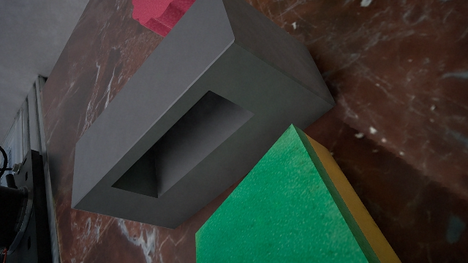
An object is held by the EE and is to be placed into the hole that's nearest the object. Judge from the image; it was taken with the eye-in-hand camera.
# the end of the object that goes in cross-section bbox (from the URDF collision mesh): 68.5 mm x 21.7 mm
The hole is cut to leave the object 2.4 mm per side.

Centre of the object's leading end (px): (259, 192)
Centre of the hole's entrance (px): (179, 152)
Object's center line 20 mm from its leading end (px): (268, 221)
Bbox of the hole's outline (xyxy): [110, 89, 255, 198]
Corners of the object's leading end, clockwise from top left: (291, 123), (327, 148), (231, 250), (195, 233)
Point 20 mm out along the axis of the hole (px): (184, 189)
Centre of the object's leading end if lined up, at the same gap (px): (185, 192)
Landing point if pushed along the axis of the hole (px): (248, 154)
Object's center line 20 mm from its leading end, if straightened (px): (270, 233)
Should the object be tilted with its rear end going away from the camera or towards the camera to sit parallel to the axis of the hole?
Away
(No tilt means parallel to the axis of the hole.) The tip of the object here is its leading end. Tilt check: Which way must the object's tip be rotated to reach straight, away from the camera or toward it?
The tip must be rotated 22° toward the camera.
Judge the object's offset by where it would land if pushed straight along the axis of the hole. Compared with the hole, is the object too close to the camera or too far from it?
Too far
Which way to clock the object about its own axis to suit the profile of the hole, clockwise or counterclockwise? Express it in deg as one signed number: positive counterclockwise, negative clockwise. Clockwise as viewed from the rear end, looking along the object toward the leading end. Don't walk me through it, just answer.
-1
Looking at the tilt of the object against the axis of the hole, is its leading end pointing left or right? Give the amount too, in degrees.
1° right
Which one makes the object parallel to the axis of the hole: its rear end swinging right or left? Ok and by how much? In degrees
1° right
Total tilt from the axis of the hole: 23°
